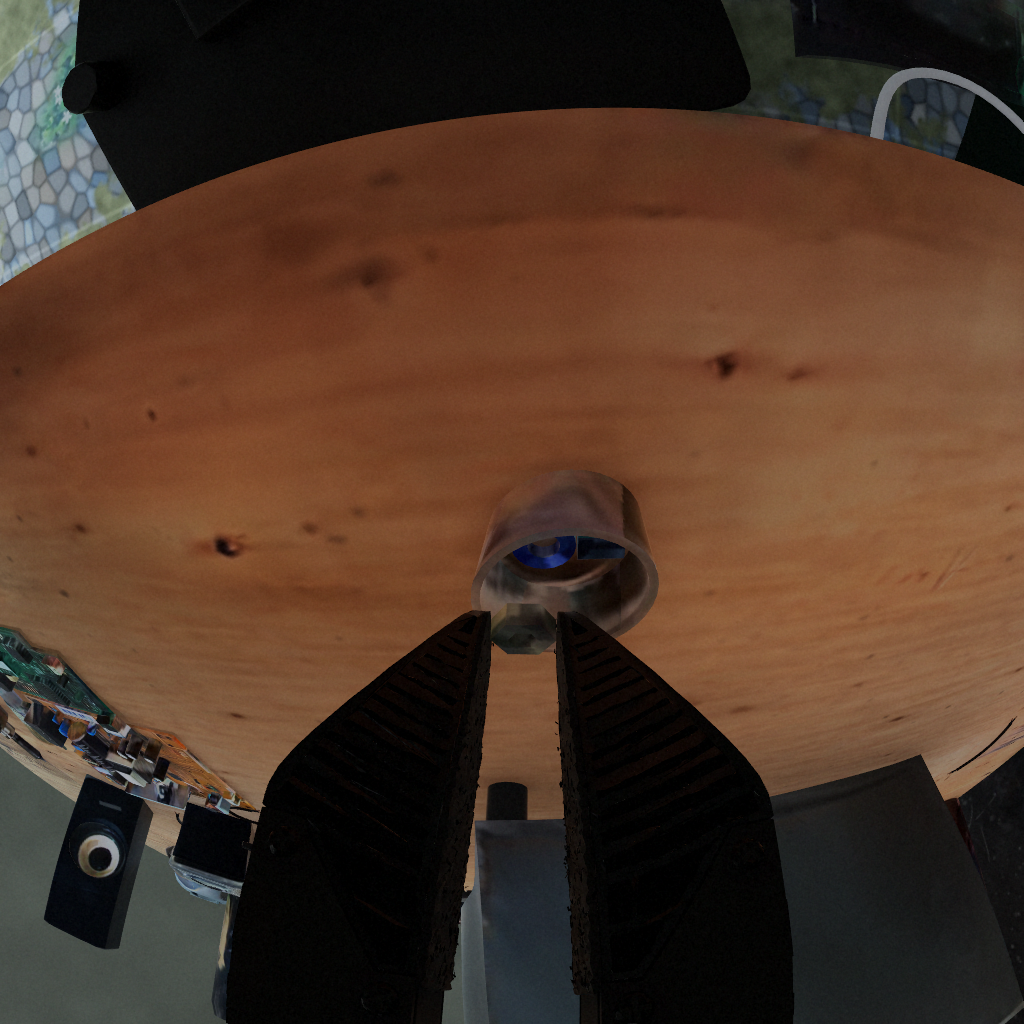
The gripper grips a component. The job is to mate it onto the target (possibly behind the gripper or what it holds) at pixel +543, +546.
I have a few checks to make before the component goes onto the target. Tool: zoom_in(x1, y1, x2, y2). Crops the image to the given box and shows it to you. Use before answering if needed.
zoom_in(400, 420, 630, 650)
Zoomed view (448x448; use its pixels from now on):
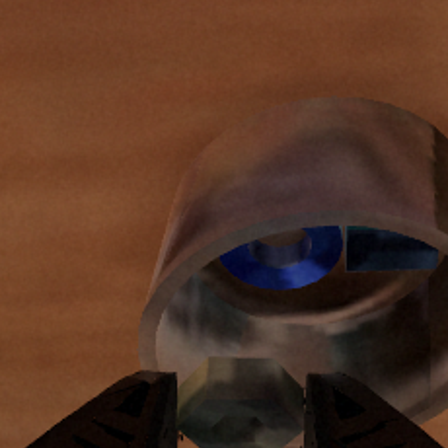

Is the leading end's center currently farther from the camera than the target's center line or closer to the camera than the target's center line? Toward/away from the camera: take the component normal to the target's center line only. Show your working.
Leading end at (241, 388), target at (280, 246)
Gap along the axis ≈ 26.7 mm
Pushed straight on, it lands at (241, 216)
Its miss has a component of 30.9 px closer to the camera
Scale that way ≈ 5.9 px/mm
Offset = 30.9 / 5.9 = 5.2 mm
Final answer: Closer

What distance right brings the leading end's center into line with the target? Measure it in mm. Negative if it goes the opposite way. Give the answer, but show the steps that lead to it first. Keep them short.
Leading end at (241, 388), target at (280, 246)
Gap along the axis ≈ 26.7 mm
Pushed straight on, it lands at (241, 216)
Its miss has a component of 38.2 px left
Scale that way ≈ 8.07 px/mm
Offset = 38.2 / 8.07 = 4.7 mm
Final answer: 4.7

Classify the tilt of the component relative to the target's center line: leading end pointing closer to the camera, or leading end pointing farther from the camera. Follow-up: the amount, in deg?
Closer, 5°

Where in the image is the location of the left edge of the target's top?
(216, 247)

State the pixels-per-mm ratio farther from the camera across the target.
5.7

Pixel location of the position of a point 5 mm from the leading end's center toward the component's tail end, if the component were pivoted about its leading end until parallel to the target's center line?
(241, 427)

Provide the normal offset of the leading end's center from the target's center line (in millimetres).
7.1 mm
